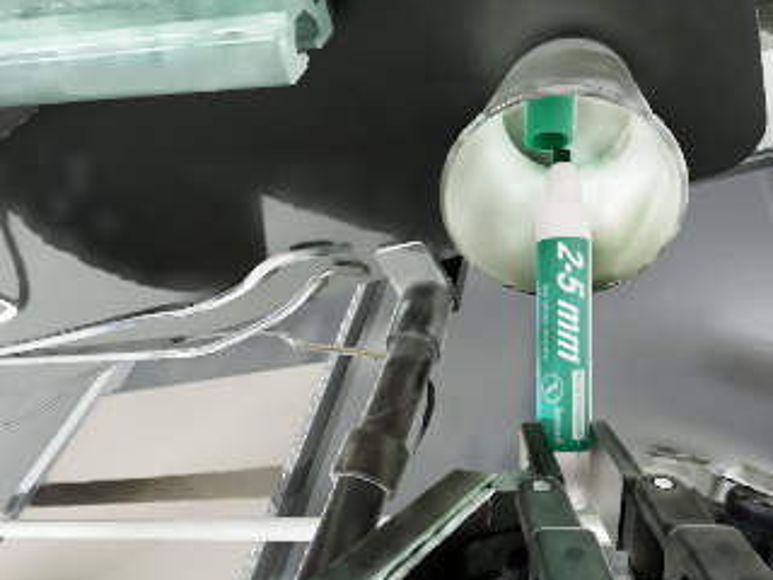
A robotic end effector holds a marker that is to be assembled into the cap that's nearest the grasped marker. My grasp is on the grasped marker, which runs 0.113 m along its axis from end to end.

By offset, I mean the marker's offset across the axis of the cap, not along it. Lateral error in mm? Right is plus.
3.8 mm
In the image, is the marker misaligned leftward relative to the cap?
No
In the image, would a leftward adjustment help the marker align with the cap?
Yes
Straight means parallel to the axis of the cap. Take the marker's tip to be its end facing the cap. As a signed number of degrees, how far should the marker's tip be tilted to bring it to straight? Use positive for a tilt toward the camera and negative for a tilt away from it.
-4°
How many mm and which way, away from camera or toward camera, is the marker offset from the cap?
3.9 mm toward the camera.
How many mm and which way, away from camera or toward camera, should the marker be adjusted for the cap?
3.9 mm away from the camera.
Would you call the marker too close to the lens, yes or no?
Yes
